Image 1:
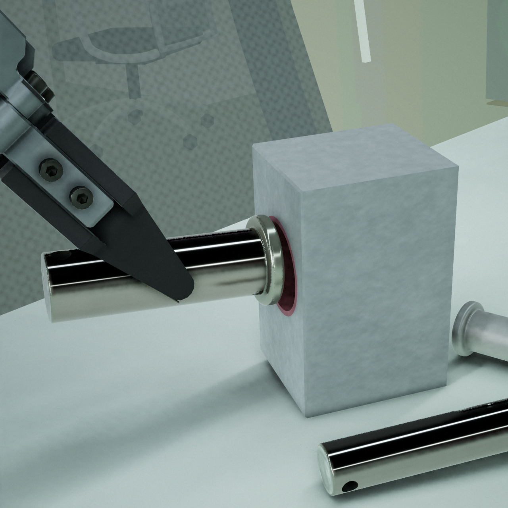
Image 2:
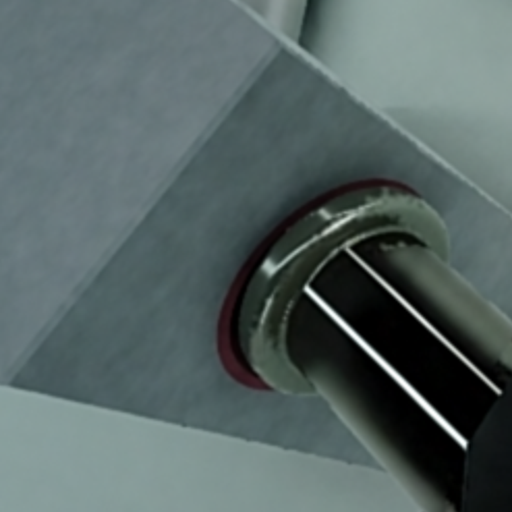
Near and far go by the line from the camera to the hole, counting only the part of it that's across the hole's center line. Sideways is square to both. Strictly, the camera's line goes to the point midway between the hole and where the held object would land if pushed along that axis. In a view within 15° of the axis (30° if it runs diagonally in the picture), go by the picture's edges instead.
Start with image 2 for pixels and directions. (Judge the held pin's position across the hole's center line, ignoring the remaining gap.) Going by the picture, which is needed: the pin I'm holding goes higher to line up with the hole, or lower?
lower

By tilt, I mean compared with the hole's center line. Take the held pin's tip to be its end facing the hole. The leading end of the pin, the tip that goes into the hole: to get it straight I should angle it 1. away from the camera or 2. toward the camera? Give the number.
2

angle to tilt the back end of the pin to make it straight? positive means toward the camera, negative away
-3°

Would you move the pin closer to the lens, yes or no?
No
